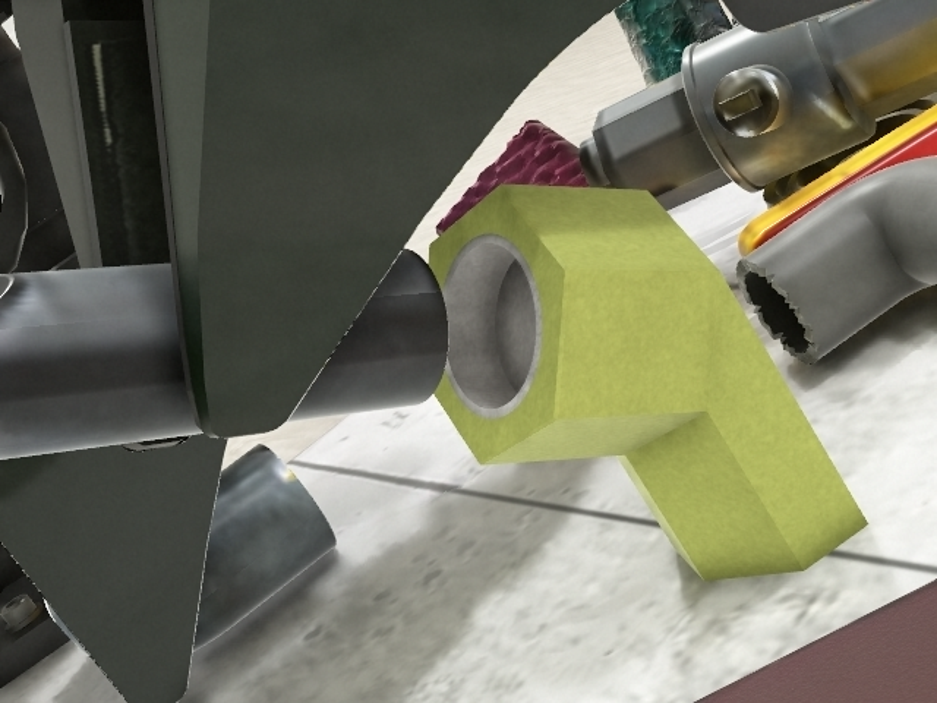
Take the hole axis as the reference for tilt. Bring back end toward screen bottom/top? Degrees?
Toward screen top, 4°
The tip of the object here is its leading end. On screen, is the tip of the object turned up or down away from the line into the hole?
up
